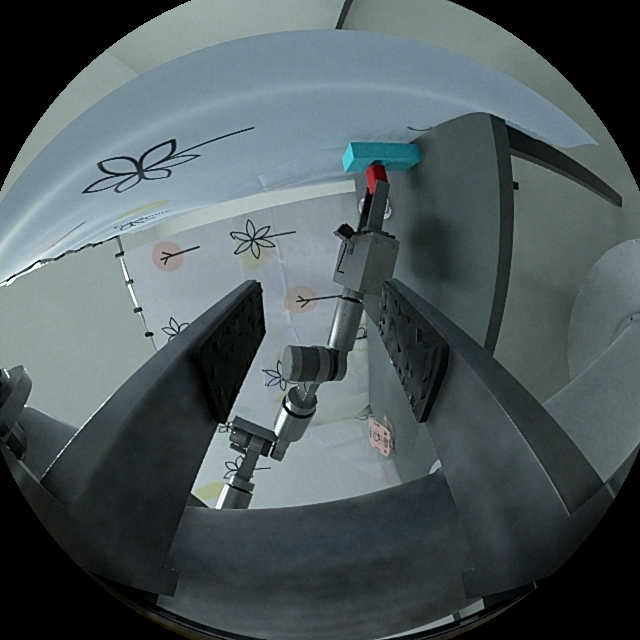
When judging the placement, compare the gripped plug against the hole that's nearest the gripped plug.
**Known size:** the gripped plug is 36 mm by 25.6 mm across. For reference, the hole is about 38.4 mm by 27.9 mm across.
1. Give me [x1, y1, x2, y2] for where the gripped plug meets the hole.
[340, 120, 440, 220]
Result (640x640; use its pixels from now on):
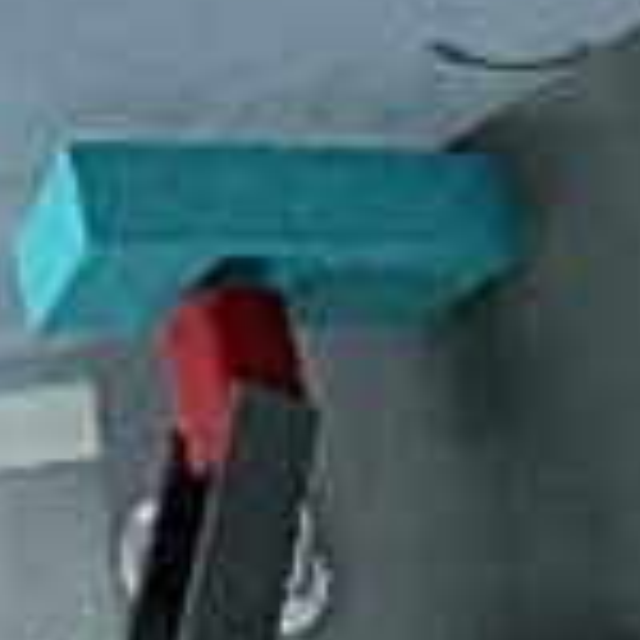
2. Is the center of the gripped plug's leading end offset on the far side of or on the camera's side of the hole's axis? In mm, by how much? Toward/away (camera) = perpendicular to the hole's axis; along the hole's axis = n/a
Can't tell exactly from this view: somewhere between 3.0 mm to the far side and 25.0 mm to the far side. A closer look or another angle would help.
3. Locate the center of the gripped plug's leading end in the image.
[222, 305]
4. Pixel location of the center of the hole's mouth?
[248, 280]
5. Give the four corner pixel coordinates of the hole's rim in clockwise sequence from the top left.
[221, 254], [323, 255], [272, 304], [178, 305]
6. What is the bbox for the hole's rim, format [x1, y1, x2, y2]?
[178, 254, 323, 305]
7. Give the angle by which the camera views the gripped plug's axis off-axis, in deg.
72 deg
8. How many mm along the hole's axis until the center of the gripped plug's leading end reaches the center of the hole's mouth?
1.9 mm
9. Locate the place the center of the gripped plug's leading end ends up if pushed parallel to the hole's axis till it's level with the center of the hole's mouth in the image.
[221, 299]
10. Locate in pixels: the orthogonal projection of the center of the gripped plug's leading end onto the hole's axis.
[249, 286]
